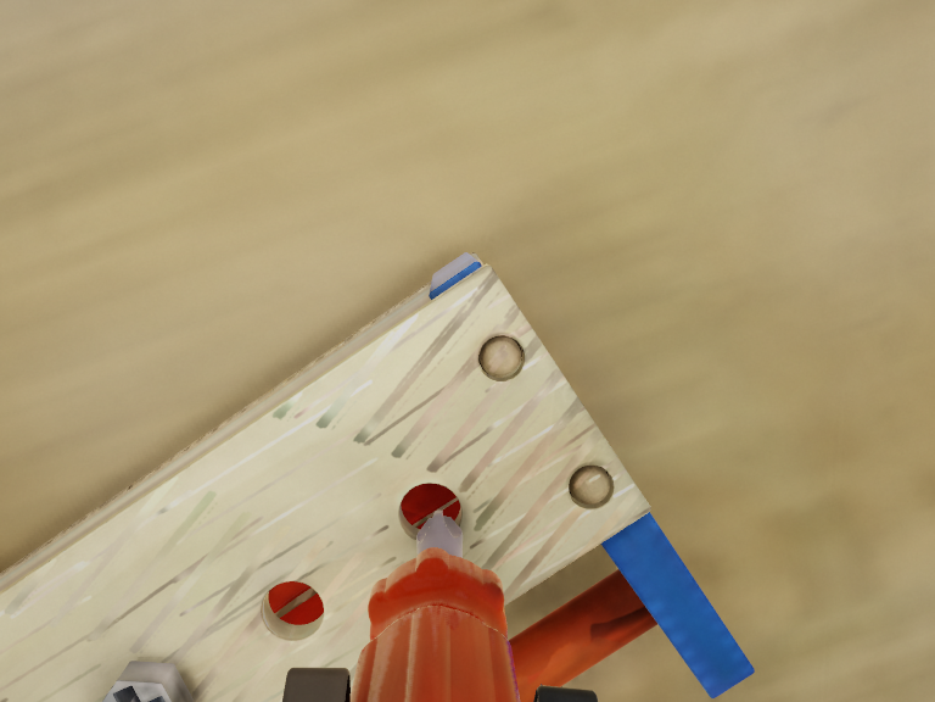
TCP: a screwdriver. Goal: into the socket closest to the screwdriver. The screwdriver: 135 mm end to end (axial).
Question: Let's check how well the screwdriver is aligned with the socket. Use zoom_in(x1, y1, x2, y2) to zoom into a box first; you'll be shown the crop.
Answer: zoom_in(350, 440, 520, 610)
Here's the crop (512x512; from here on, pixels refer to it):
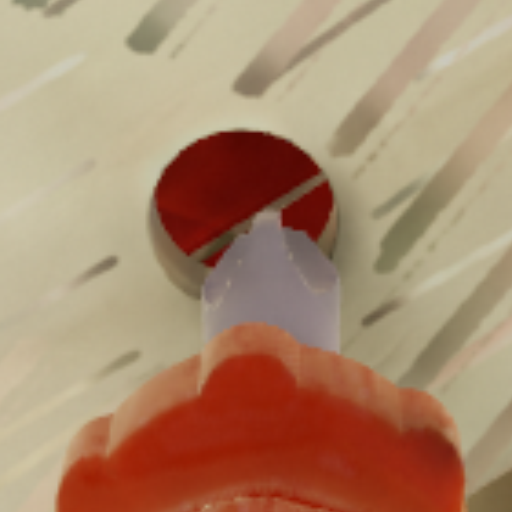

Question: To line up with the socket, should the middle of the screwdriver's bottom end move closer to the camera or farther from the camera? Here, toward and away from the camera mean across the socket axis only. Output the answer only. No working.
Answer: Closer

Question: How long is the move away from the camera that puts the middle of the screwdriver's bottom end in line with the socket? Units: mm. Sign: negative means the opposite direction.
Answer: -1.5

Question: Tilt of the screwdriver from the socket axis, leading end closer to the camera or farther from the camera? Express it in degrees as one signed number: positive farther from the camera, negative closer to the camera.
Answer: 0

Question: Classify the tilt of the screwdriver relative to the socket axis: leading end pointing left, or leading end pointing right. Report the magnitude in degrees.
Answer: 0°

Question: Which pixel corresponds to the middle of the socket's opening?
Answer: (242, 221)

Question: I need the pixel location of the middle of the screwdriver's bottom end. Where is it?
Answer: (271, 240)

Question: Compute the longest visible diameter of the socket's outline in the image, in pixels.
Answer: 188 px

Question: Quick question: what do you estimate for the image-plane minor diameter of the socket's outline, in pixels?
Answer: 180 px

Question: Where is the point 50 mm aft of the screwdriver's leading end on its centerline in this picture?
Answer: (271, 492)

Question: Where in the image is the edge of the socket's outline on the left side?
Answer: (148, 220)

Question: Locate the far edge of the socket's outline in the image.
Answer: (241, 312)

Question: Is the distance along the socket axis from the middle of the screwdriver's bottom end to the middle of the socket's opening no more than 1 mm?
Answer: Yes

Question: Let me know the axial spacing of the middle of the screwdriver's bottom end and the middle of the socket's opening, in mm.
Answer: 0.1 mm

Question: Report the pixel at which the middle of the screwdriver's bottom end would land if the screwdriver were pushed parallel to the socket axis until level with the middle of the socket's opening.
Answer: (271, 240)

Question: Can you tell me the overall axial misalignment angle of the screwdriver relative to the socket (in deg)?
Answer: 0°
